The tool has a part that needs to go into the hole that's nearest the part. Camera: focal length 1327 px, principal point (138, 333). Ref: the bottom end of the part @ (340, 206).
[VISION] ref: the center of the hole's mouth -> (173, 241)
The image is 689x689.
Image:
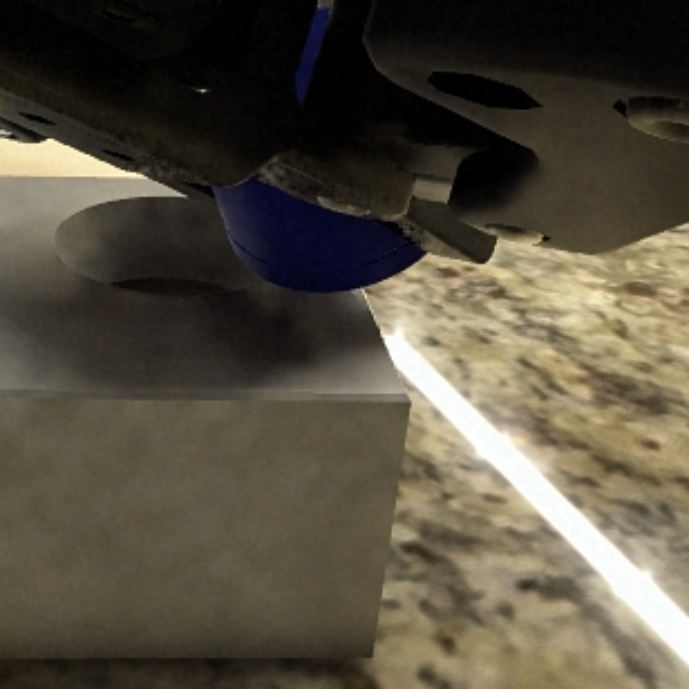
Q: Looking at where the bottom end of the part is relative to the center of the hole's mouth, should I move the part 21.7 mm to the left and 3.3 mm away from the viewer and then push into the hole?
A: No. Tilt the part's top 15.7 deg to the right and 23.3 deg away from the viewer, pivoting on its leading end. Then make that move, and guide it straight in.
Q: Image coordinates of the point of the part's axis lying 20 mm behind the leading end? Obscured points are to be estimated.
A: (311, 89)
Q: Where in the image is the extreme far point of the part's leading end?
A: (329, 130)
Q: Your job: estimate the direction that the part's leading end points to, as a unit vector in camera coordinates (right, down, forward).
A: [0.28, 0.62, 0.73]
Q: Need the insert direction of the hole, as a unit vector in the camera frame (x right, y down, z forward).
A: [-0.03, 0.88, 0.47]
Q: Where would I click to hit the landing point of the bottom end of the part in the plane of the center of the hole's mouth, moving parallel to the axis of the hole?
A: (333, 264)
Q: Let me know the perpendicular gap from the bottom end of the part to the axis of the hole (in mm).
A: 22.0 mm
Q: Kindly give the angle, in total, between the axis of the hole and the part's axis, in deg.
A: 27.8 deg
